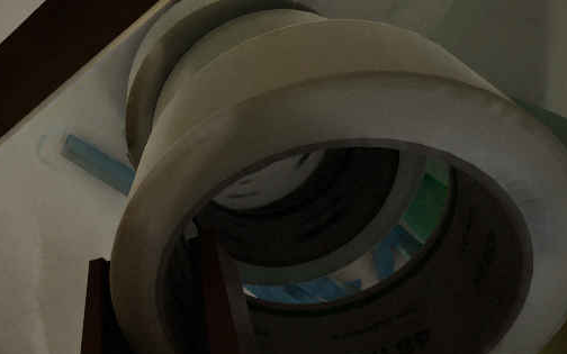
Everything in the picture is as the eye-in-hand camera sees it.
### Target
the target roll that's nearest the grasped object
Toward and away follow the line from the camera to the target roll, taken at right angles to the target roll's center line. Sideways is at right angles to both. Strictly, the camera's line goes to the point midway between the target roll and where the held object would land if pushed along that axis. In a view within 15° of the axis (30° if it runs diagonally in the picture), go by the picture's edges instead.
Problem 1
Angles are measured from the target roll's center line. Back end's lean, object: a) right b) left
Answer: b

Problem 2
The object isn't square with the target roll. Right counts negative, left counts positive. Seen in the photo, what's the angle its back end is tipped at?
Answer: 9°

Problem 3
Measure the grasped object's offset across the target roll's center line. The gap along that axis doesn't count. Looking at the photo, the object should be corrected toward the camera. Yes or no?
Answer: No

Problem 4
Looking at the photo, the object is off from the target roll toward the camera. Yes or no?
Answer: Yes
